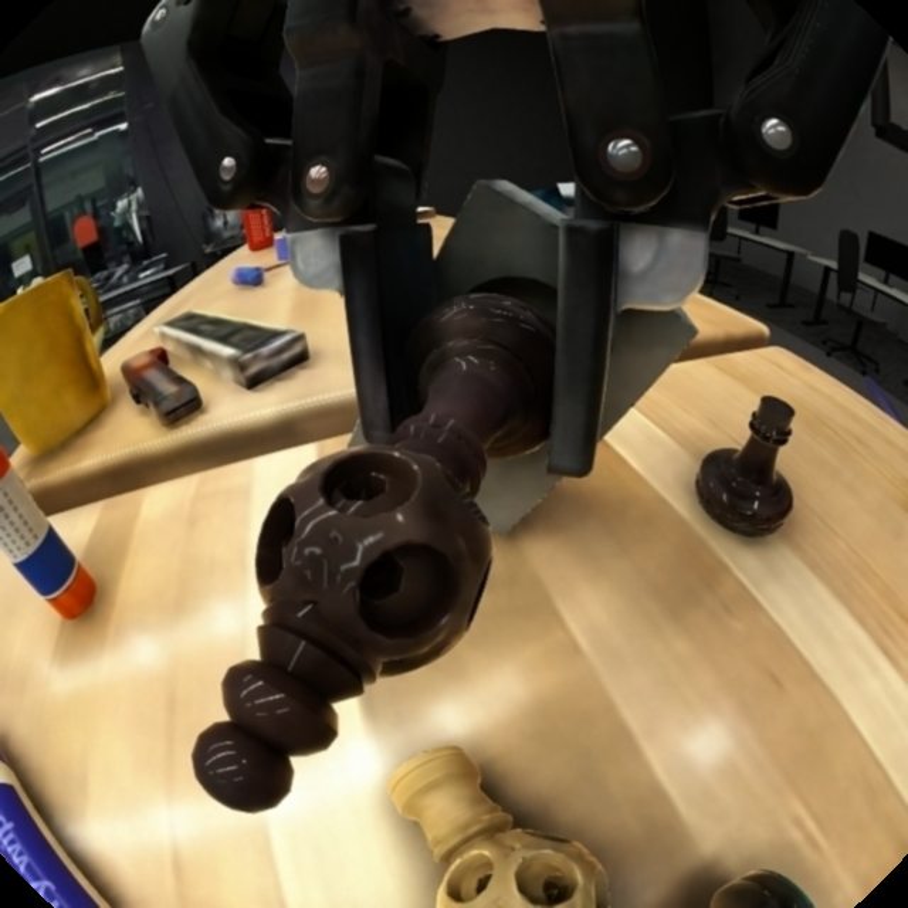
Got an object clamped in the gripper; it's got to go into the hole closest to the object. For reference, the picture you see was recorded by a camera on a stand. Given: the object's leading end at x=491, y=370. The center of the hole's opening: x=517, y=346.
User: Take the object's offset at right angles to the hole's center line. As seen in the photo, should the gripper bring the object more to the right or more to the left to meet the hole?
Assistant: It should bring it more to the right.
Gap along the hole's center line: 13 mm

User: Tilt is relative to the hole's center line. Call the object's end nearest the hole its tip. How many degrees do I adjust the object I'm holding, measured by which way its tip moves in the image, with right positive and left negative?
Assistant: -3°

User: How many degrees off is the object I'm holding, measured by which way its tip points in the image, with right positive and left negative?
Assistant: 3°
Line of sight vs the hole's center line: 24 degrees
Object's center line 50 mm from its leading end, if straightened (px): x=378, y=631
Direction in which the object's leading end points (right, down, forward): [0.31, -0.56, 0.77]

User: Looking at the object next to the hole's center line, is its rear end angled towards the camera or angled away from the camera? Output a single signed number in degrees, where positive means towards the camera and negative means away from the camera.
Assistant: 1
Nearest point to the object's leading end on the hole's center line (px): x=507, y=375
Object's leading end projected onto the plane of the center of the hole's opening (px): x=503, y=342
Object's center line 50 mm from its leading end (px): x=348, y=614
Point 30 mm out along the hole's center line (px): x=489, y=428
